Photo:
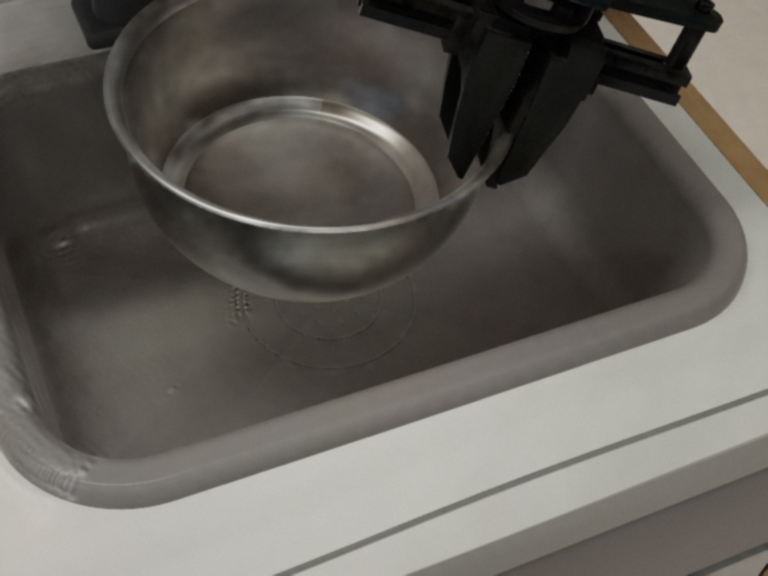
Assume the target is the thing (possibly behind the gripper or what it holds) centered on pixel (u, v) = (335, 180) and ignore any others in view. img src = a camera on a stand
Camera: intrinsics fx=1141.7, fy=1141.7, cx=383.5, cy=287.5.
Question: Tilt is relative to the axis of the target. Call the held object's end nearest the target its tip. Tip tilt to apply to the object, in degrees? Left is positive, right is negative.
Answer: -4°
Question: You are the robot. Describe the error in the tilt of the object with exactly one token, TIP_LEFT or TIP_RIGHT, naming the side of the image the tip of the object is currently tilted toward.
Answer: TIP_LEFT
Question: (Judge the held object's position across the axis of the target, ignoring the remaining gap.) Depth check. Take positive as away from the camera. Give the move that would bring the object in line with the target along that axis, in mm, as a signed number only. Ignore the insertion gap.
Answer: +13.0
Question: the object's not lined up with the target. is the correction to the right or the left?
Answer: to the right
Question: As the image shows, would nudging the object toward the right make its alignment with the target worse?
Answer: No
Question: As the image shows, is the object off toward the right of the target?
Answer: No
